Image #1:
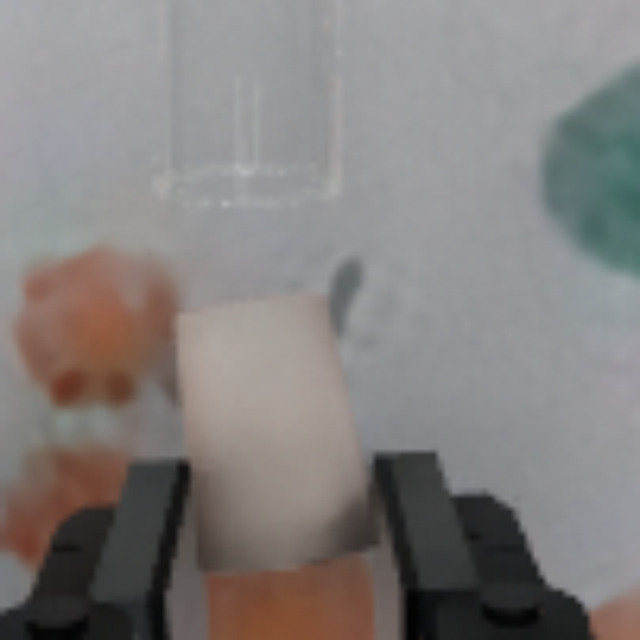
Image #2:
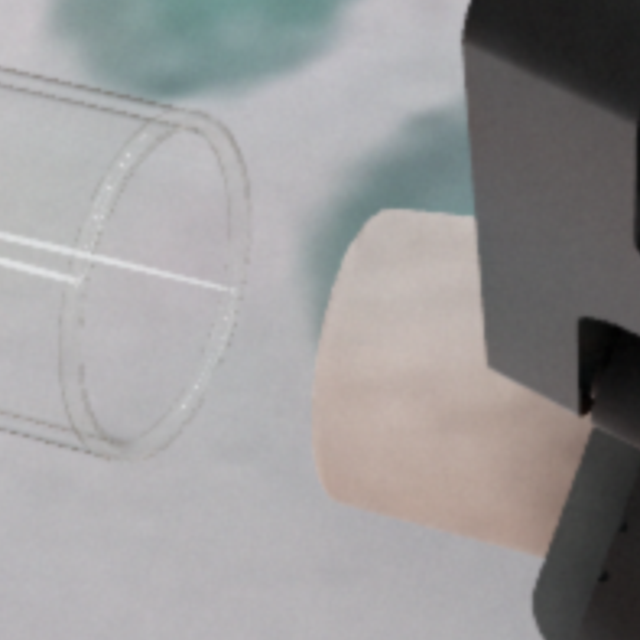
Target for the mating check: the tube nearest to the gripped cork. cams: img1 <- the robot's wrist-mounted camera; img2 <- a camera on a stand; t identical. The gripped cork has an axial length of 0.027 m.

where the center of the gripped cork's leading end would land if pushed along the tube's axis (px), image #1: (247, 193)
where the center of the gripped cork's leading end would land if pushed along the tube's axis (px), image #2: (168, 307)
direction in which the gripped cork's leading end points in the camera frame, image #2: [-0.91, -0.16, 0.38]
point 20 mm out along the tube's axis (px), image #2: (495, 370)
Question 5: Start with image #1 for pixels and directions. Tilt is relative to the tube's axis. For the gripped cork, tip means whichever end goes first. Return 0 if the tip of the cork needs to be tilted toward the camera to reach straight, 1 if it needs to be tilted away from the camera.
1
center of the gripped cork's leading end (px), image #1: (249, 303)
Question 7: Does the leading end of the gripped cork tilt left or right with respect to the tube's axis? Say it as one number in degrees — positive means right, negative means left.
-8
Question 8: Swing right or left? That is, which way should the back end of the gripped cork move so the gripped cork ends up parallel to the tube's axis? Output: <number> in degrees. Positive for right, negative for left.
-8
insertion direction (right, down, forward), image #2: [-0.84, -0.20, 0.50]
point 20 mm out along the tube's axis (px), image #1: (252, 381)
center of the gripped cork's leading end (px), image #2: (357, 354)
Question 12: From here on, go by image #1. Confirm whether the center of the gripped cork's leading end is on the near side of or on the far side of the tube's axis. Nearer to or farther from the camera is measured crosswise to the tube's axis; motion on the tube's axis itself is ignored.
far side
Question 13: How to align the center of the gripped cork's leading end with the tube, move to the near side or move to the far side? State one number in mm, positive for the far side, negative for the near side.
-1.2
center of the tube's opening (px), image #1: (248, 191)
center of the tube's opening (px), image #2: (166, 288)
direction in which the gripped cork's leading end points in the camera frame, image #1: [-0.16, -0.98, 0.07]
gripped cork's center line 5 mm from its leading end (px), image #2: (446, 371)
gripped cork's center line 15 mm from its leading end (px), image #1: (272, 444)
